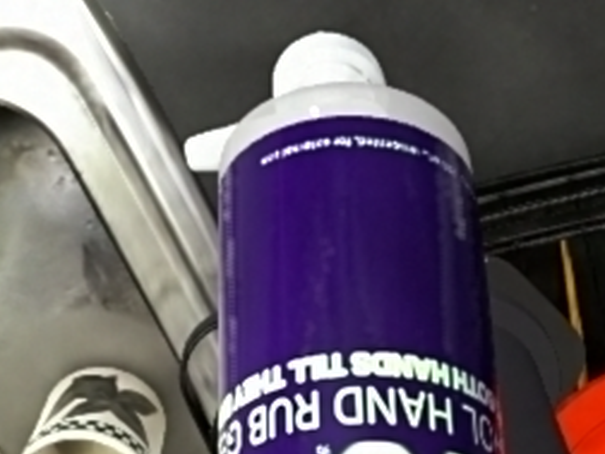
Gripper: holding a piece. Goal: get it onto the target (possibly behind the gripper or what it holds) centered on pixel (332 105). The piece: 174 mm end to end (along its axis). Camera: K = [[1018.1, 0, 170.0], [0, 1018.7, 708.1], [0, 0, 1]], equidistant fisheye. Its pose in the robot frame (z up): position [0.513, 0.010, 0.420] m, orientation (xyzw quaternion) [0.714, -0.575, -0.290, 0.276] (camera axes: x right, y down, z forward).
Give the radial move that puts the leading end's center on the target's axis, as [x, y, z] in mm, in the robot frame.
[0.5, 0.4, 0.0]

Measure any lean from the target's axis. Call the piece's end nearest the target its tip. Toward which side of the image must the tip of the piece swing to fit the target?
Right

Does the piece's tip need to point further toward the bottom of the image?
Yes

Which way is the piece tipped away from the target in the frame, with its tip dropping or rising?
rising

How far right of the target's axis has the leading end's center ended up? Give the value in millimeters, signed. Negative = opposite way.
0.3

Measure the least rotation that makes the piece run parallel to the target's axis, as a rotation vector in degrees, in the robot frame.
[-9, 32, 0]

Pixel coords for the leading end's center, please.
(343, 155)

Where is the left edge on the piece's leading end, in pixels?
(226, 152)

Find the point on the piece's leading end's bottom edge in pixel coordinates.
(330, 222)

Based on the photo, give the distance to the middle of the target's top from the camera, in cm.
24.5 cm

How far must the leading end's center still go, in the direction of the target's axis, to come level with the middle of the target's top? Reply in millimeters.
Hard to tell when looking along the axis: about 31 to 57 mm. A look from the side would help.

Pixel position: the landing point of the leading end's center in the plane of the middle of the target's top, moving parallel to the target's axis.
(333, 107)

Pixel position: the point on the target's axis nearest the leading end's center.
(342, 152)
